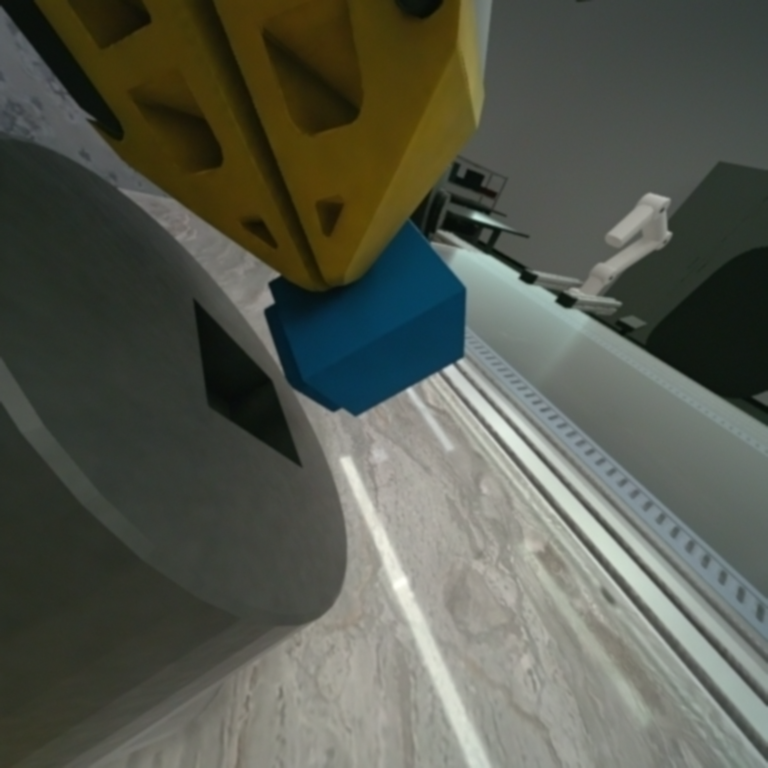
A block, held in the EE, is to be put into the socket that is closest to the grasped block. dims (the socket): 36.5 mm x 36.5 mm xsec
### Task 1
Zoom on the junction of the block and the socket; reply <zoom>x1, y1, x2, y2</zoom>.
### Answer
<zoom>140, 220, 500, 580</zoom>
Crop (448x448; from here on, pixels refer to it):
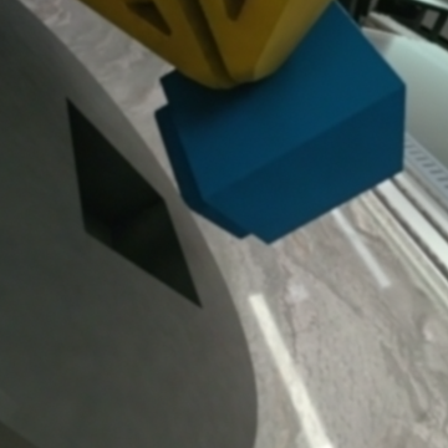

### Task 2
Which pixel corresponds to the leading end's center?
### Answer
(200, 180)

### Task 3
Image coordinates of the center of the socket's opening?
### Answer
(138, 209)

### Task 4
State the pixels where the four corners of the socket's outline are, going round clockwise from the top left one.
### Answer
(65, 95), (164, 199), (203, 309), (84, 231)

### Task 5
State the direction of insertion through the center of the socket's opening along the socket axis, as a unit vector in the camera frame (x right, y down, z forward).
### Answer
[-0.86, 0.49, -0.12]

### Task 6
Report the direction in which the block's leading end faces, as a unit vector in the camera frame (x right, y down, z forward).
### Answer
[-0.87, 0.48, 0.05]

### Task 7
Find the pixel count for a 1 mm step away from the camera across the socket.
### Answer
1.4

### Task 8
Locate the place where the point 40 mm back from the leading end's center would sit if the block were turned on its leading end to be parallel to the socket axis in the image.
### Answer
(349, 100)

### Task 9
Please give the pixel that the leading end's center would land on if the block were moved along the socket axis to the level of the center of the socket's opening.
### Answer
(146, 209)

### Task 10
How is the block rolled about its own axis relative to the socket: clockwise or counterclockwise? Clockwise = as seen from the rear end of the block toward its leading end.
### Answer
Counterclockwise

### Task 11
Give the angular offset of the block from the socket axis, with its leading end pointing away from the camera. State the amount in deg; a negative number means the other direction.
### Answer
10

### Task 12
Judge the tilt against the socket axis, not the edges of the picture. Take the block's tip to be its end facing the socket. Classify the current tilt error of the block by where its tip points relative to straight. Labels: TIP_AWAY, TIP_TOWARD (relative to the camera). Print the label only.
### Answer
TIP_AWAY

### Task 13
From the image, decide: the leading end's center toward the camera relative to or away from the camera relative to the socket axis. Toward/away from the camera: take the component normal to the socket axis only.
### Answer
Away

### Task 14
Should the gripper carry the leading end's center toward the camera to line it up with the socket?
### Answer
Yes
